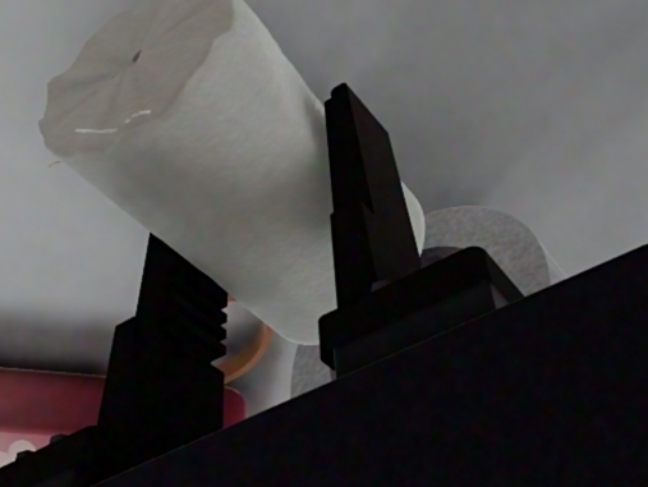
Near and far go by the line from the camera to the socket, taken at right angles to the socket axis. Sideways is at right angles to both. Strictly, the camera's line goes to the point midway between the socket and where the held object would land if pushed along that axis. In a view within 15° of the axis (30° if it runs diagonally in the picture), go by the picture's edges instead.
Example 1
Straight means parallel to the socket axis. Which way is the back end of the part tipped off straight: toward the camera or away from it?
The back end is tipped toward the camera.

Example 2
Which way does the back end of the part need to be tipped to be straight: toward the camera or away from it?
The back end needs to be tipped away from the camera.
